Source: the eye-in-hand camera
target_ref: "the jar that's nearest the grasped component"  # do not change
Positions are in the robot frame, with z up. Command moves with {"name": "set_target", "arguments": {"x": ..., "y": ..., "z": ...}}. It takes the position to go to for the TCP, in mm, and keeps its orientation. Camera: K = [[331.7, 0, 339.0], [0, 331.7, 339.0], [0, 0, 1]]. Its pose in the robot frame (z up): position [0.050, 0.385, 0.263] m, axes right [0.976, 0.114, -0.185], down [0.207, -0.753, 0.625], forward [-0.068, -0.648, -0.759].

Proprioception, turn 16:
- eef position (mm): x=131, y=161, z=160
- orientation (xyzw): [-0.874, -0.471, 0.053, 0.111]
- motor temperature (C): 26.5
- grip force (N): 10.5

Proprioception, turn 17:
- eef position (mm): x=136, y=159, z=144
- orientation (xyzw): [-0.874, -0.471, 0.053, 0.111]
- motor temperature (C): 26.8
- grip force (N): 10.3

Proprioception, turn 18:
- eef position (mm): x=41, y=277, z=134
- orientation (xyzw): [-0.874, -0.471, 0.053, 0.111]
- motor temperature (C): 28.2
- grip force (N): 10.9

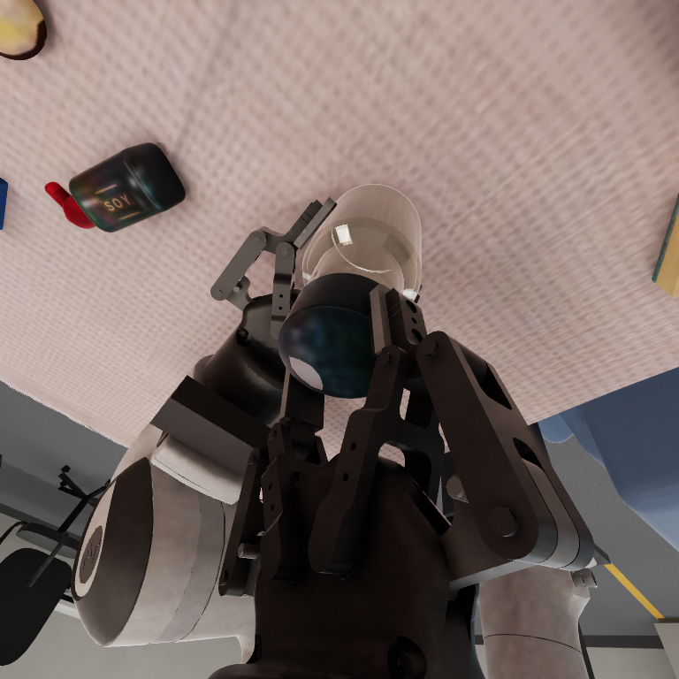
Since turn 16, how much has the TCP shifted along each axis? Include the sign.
x=-90, y=116, z=-26
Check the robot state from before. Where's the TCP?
x=41, y=277, z=134
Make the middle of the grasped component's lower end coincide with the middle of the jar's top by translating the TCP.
{"name": "set_target", "arguments": {"x": 41, "y": 279, "z": 123}}
